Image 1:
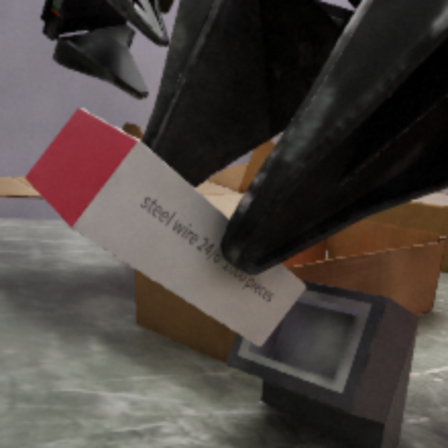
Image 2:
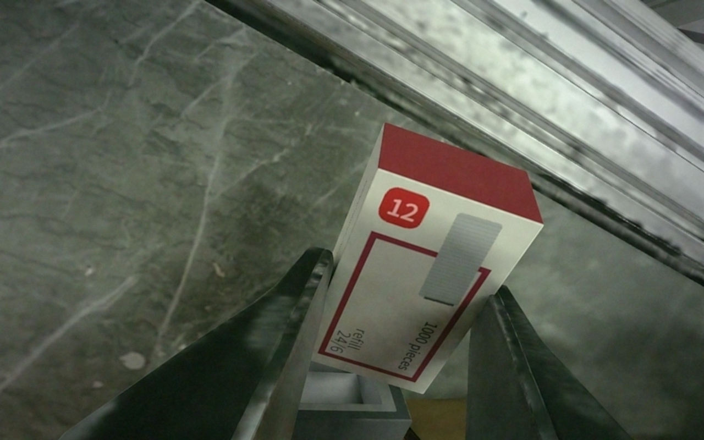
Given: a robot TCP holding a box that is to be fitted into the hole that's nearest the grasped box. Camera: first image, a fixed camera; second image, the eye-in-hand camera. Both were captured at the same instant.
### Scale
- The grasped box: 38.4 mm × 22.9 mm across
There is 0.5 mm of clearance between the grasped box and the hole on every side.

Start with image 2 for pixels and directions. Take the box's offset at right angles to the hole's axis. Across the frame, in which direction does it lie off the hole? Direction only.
right
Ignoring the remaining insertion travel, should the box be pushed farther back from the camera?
Yes.
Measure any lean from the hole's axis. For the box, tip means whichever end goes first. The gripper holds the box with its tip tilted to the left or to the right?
The tip is tilted to the left.
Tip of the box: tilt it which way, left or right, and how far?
3° to the right
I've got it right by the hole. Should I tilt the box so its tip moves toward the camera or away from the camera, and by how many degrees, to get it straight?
Tip toward the camera, 7°
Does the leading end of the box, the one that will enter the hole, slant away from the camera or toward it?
away
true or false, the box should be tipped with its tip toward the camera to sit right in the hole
true
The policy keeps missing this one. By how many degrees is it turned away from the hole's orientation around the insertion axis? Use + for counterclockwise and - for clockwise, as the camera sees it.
-17°
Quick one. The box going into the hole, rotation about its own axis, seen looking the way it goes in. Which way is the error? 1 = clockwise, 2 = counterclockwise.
1
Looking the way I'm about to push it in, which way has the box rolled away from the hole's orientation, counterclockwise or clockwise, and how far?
Clockwise, 17°.
